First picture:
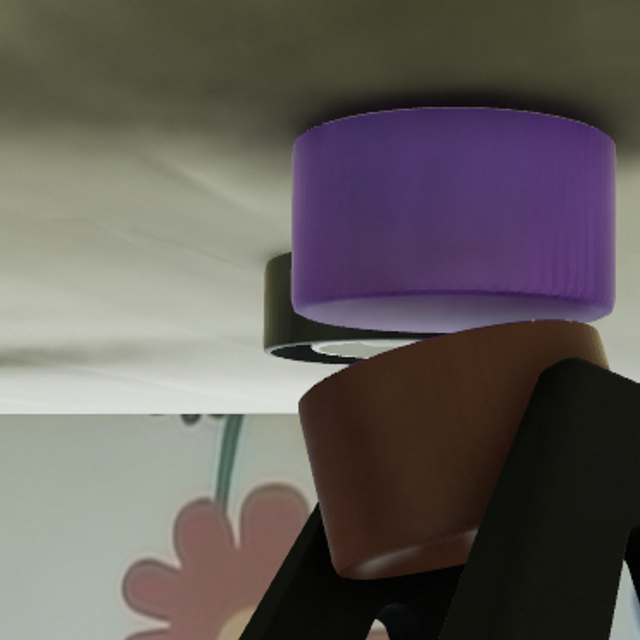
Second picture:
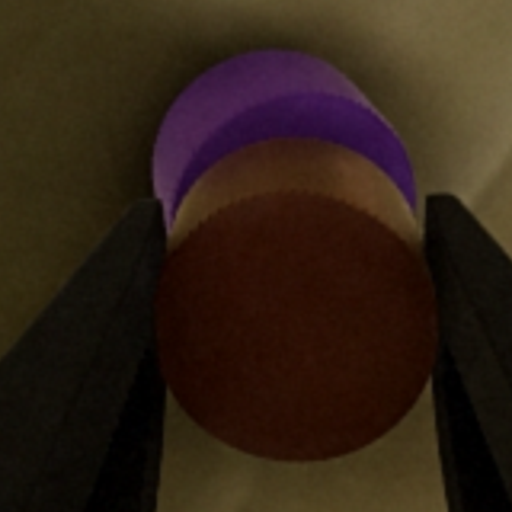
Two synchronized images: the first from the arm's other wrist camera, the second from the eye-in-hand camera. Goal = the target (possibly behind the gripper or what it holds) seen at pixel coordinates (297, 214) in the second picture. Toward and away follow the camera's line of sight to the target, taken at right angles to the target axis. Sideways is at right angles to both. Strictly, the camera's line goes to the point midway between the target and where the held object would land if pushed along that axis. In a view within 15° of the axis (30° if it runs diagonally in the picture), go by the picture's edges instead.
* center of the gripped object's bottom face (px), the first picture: x=448, y=372
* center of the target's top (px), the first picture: x=452, y=316
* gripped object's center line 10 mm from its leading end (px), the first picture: x=473, y=473
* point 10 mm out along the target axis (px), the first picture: x=451, y=418
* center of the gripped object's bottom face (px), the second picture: x=294, y=257
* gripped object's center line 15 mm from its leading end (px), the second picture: x=294, y=323
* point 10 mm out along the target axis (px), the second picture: x=321, y=256
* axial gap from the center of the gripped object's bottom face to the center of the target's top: 6 mm
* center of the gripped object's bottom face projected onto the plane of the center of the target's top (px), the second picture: x=282, y=233
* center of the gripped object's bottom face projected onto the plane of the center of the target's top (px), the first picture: x=448, y=312

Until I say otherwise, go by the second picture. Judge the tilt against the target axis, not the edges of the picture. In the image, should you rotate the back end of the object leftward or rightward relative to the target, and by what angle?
Rightward, 12°

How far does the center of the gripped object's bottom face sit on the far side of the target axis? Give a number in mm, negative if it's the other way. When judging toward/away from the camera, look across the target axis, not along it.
1

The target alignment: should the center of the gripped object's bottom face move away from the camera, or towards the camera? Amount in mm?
towards, 1 mm

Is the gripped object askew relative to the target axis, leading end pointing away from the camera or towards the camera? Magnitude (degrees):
away, 11°

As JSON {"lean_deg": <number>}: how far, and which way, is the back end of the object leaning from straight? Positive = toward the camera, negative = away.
{"lean_deg": 11}
